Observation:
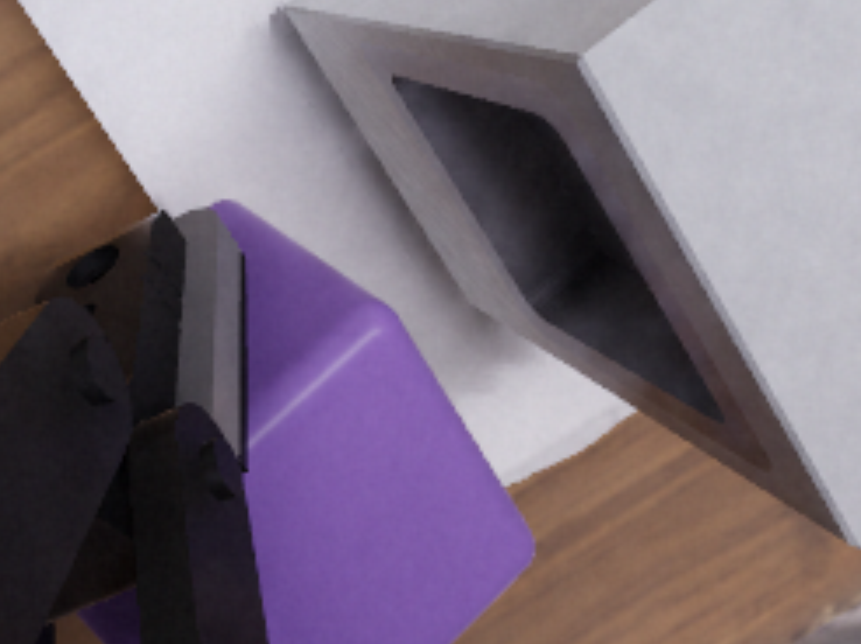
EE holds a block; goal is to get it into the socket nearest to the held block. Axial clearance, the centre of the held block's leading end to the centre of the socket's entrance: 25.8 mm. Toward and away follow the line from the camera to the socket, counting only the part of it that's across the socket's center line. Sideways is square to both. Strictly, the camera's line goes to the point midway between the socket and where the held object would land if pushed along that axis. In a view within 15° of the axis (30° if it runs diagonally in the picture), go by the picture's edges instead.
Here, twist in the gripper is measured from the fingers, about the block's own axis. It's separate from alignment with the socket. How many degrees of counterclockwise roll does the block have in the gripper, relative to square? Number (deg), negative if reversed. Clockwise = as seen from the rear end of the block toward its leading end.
-1

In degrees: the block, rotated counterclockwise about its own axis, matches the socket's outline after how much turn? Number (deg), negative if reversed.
10

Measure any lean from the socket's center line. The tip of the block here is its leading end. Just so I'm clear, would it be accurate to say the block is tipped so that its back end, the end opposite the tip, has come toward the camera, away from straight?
Yes

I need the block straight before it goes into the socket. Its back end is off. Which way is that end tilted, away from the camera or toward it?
Toward the camera.

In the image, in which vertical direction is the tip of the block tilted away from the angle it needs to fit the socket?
Up
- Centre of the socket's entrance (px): (541, 233)
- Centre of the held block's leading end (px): (378, 356)
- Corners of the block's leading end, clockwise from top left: (227, 187), (396, 301), (550, 551), (365, 395)
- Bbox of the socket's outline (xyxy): [385, 72, 733, 432]
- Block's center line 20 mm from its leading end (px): (252, 469)
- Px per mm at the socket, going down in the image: 8.2
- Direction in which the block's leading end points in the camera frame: [0.76, -0.59, 0.27]
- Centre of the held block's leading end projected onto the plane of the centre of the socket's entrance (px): (537, 230)
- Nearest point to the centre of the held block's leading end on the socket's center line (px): (381, 360)
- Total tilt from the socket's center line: 5°
